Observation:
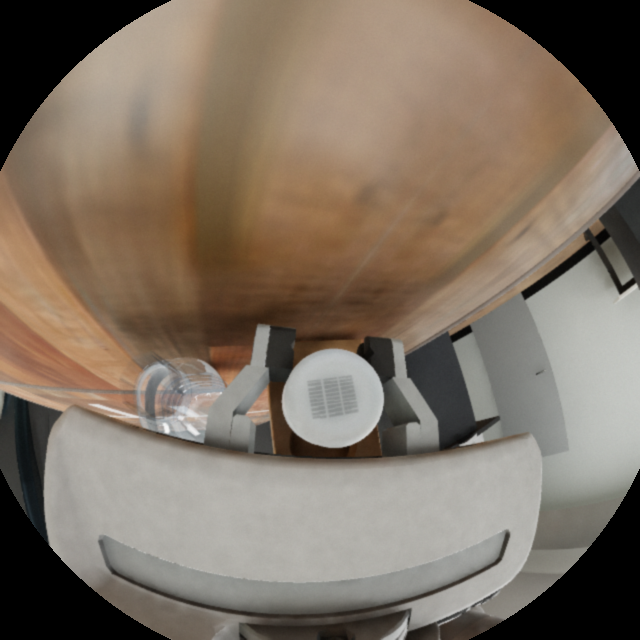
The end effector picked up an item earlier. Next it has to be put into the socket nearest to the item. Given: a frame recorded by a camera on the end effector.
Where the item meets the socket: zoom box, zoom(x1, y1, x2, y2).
zoom(190, 310, 420, 540)
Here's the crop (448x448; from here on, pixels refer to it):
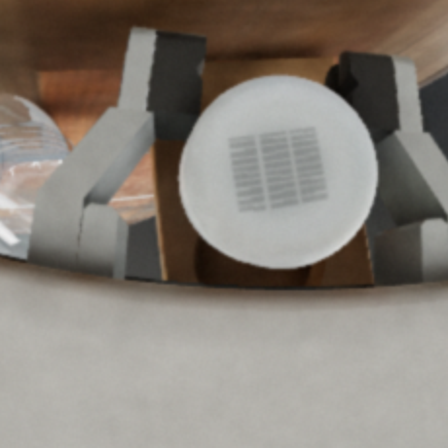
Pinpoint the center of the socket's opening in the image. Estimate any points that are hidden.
(262, 259)
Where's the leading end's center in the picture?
(264, 178)
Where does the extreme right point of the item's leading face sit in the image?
(345, 178)
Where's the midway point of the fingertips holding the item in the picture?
(271, 49)
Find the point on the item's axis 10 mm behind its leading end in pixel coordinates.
(275, 174)
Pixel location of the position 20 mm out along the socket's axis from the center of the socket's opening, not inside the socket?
(283, 262)
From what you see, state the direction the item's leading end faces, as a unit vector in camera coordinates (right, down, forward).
[-0.17, 0.41, 0.90]
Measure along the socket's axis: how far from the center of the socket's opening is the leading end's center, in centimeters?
Unclear from nearly end-on: roughly 2.5 to 3.9 cm. A side view would settle it.
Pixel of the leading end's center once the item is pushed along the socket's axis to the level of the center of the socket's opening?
(232, 195)
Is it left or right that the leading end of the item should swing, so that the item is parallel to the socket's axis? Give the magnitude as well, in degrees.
3° left
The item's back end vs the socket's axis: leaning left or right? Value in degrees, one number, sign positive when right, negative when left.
-3
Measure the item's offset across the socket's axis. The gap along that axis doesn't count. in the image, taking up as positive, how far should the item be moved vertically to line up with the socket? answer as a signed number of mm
-17 mm
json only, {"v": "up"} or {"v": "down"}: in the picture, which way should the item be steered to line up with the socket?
{"v": "down"}
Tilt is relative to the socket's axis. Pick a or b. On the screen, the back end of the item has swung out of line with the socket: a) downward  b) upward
a
